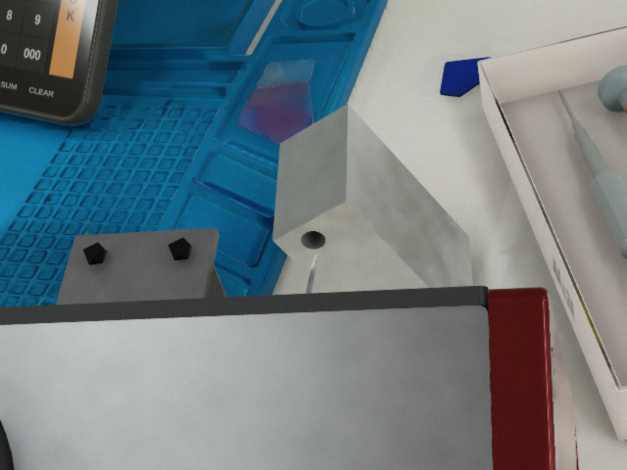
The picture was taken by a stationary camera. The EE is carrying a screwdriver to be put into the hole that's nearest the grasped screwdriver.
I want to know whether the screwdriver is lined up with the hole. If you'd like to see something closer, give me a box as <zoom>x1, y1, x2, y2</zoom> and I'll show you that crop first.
<zoom>240, 190, 370, 320</zoom>
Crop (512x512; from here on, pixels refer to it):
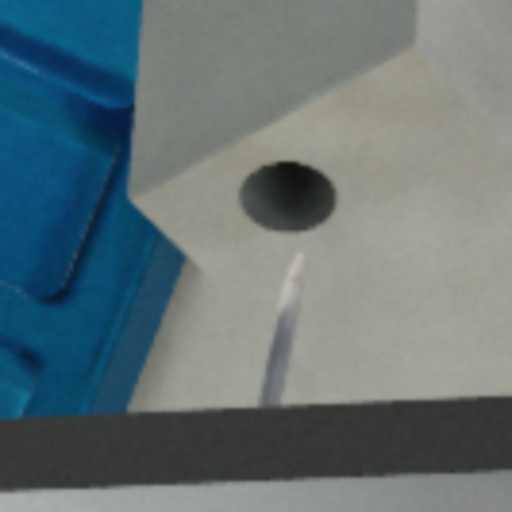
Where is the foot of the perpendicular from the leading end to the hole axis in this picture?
(283, 296)
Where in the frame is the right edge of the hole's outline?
(337, 199)
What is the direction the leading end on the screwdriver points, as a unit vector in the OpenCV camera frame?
[0.14, -0.67, 0.73]
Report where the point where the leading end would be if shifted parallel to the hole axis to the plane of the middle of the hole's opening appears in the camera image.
(304, 156)
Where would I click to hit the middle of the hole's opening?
(288, 197)
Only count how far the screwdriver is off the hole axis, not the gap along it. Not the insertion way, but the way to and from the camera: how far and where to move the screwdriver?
4.2 mm farther from the camera
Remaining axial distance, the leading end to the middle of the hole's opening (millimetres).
10.4 mm
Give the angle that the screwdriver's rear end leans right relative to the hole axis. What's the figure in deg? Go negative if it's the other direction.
-6
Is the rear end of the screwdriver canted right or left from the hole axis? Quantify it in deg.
6° left
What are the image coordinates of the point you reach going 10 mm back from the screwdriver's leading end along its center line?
(280, 351)
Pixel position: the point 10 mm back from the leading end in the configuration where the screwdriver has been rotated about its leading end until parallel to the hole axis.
(296, 353)
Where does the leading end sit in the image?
(300, 254)
